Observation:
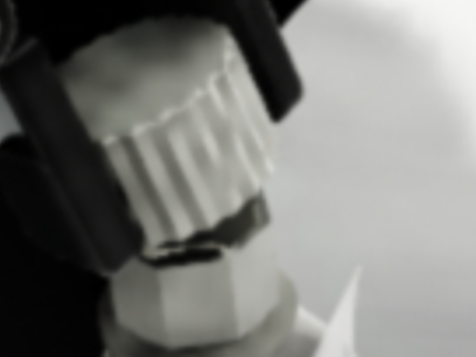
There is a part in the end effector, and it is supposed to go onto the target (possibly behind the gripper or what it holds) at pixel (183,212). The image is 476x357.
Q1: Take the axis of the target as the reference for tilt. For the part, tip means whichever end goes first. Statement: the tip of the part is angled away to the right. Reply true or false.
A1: true
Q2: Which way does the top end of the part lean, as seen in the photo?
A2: Left
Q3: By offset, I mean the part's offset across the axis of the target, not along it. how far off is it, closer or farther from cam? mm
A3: closer, 4 mm
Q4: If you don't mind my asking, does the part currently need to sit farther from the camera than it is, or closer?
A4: farther
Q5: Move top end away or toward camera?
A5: toward
